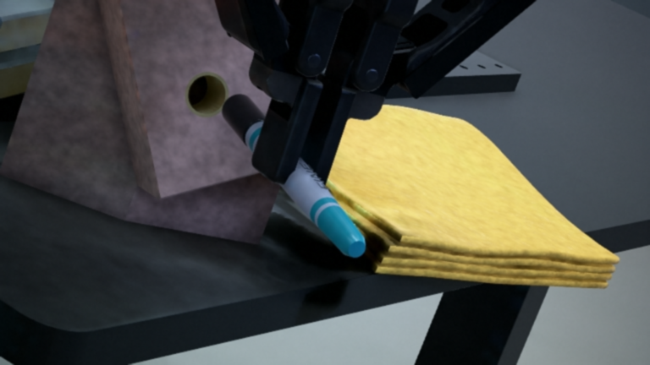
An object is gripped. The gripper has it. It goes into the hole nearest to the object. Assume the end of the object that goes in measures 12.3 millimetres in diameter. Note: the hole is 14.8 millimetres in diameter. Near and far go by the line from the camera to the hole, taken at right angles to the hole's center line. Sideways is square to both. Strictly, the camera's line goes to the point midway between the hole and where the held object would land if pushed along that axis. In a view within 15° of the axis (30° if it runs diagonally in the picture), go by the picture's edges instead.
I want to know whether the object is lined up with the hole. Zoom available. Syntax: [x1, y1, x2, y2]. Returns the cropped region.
[150, 40, 270, 160]
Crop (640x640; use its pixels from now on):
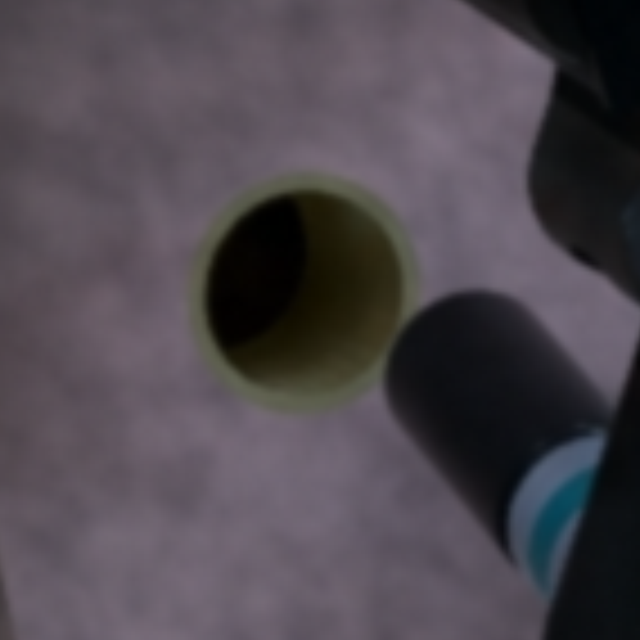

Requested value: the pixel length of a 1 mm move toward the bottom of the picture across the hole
14.0

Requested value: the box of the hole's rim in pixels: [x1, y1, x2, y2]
[204, 190, 403, 395]

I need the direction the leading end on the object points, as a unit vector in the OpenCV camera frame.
[-0.38, -0.43, 0.82]

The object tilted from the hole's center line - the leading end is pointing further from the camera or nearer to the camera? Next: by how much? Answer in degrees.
9° nearer

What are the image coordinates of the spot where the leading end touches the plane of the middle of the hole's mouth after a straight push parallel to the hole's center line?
(362, 319)

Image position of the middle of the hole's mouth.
(304, 293)

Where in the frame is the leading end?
(459, 362)

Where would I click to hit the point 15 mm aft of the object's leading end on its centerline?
(534, 450)

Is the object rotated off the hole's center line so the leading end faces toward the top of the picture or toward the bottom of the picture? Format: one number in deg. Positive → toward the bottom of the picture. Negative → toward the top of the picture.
-13

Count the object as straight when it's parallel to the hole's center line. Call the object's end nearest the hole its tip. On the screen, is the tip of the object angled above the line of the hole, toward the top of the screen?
Yes

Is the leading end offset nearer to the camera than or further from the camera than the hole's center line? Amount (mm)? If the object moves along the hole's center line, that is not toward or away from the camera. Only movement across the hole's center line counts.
5 mm further
